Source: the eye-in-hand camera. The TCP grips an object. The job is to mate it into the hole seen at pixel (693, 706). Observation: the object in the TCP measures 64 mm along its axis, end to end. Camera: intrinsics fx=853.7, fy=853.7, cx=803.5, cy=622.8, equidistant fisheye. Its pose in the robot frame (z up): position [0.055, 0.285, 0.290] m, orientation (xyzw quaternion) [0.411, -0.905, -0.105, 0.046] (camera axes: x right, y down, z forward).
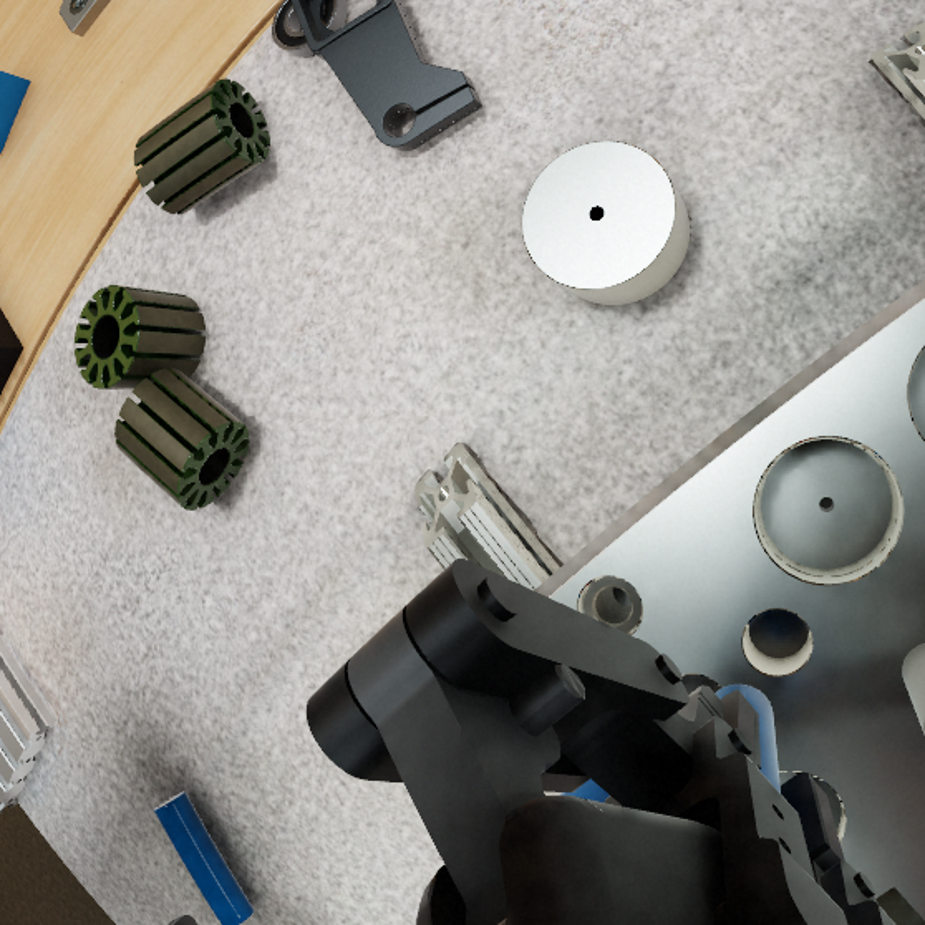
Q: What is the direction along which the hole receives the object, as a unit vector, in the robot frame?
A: [0.00, 0.00, -1.00]
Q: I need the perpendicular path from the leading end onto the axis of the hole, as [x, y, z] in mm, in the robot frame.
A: [8.1, 10.8, 0.0]
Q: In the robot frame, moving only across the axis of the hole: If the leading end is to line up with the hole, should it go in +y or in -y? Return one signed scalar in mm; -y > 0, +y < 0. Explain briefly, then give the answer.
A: Move right ≈ -12.5 mm, along [-0.86, -0.51, 0.00]
Move away from the camera ≈ 5.1 mm, along [-0.51, 0.86, 0.00]
y: -12.5 × -0.51 + 5.1 × 0.86 = 10.8 mm
Answer: -10.8
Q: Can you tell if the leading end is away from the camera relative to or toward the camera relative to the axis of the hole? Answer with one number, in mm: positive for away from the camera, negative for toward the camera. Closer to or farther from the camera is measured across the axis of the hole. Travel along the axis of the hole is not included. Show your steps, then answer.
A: Leading end at [738, 715], hole at [693, 706]
Gap along the axis ≈ 10.2 mm
Pushed straight in, it lands at [741, 703]
Its miss has a component of 17.4 px toward the camera
Scale that way ≈ 3.4 px/mm
Offset = 17.4 / 3.4 = 5.1 mm
Answer: -5.1
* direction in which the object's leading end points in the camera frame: [-0.06, -0.22, 0.97]
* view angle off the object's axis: 19 degrees
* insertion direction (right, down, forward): [0.00, -0.23, 0.97]
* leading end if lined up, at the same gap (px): [688, 718]
